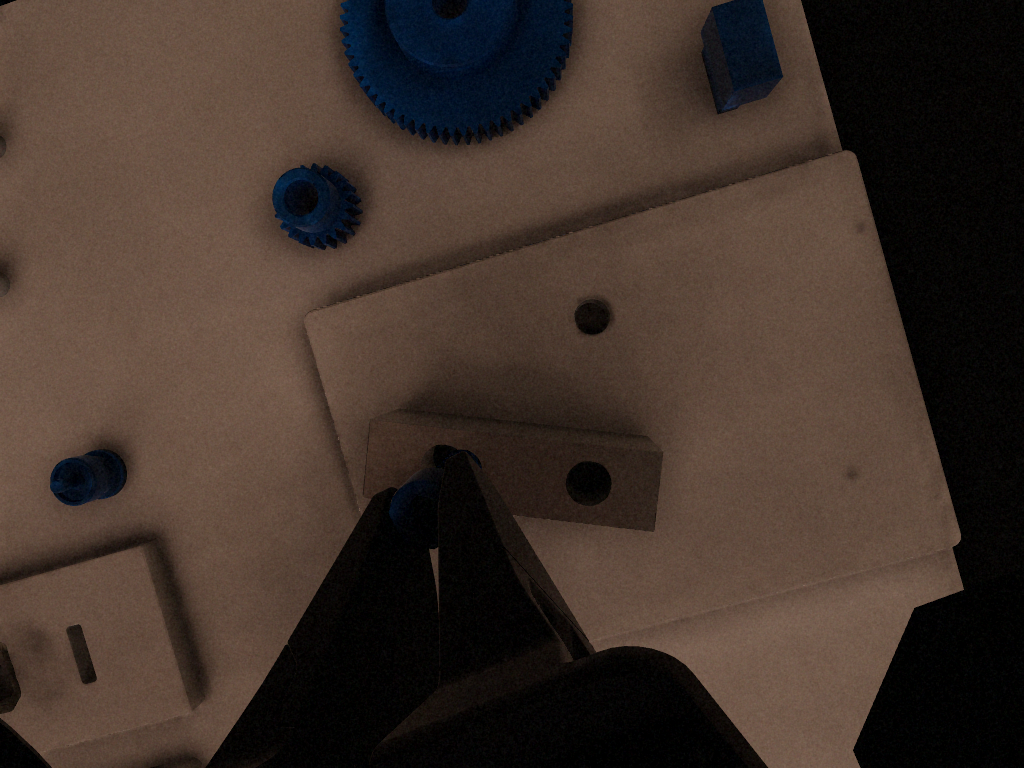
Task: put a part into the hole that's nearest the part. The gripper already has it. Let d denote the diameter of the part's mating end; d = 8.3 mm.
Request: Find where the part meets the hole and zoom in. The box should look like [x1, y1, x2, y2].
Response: [400, 400, 550, 550]
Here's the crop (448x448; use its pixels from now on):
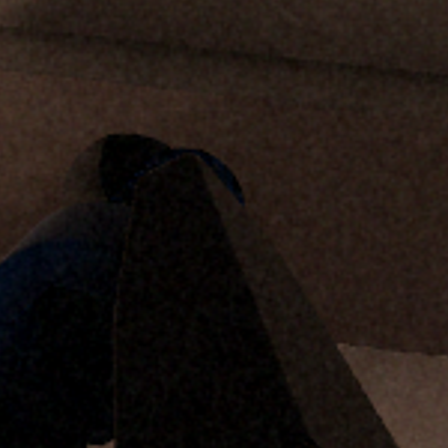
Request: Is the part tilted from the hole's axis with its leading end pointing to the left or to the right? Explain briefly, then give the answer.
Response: Leading end at [188, 201]
20 mm back along its center line: [107, 297]
If it were straight, that would be at [146, 250]
The difference has a component of 40.2 px to the left
At about 16.08 px/mm, that's 40.2 / 16.08 = 2.5 mm
Its back end leans asin(2.5 / 20) = 7° that way, so its leading end points to the right
Answer: Right
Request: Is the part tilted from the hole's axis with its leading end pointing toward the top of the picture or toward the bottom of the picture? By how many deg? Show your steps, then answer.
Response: Leading end at [188, 201]
20 mm back along its center line: [107, 297]
If it were straight, that would be at [146, 250]
The difference has a component of 48.5 px toward the bottom of the picture
At about 16.09 px/mm, that's 48.5 / 16.09 = 3.0 mm
Its back end leans asin(3.0 / 20) = 9° that way, so its leading end points toward the top of the picture
Answer: Up, 9 degrees
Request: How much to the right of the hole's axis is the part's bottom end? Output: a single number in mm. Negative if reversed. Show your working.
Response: Leading end at [188, 201], hole at [128, 199]
Gap along the axis ≈ 12.3 mm
Pushed straight in, it lands at [209, 177]
Its miss has a component of 80.4 px to the right
Scale that way ≈ 13.16 px/mm
Offset = 80.4 / 13.16 = 6.1 mm
Answer: +6.1
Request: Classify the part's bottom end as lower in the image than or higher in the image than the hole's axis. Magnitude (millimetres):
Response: Higher, 1.8 mm
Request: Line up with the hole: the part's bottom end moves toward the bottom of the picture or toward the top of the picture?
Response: Down
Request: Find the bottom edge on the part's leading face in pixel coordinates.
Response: [190, 258]
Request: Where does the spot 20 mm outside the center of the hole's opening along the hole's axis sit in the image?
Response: [82, 244]
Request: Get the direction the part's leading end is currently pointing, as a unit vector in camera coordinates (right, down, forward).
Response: [0.19, -0.19, 0.96]
